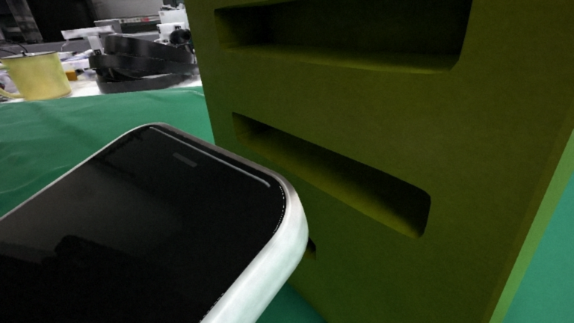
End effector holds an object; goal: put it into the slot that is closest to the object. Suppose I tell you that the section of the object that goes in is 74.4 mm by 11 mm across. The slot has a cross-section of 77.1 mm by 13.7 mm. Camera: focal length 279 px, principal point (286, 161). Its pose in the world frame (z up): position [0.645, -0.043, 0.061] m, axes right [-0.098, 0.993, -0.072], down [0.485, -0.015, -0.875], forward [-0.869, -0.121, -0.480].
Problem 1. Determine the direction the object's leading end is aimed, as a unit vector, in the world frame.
[-0.75, 0.58, 0.31]

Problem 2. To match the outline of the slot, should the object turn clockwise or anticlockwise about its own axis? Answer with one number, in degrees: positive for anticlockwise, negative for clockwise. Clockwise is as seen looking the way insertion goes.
+1.8

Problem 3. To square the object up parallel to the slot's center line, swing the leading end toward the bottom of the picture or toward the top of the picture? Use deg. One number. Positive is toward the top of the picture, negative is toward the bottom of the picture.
-19.5

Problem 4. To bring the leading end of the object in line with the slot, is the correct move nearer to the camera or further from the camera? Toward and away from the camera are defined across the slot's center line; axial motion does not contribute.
nearer

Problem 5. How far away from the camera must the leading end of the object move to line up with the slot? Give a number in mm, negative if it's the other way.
-5.2

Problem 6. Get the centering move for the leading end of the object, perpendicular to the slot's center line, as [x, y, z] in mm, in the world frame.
[6.7, 6.6, -5.7]

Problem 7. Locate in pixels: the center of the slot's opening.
(298, 158)

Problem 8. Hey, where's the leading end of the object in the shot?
(218, 153)

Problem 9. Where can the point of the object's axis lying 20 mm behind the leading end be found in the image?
(157, 207)

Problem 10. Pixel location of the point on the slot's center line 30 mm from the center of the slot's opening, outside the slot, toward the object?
(203, 201)

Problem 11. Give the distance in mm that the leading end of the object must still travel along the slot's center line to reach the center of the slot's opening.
20.1 mm

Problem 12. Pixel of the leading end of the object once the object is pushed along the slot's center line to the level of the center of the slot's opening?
(277, 132)

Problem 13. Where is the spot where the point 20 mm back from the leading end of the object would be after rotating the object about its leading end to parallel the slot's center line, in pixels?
(141, 182)
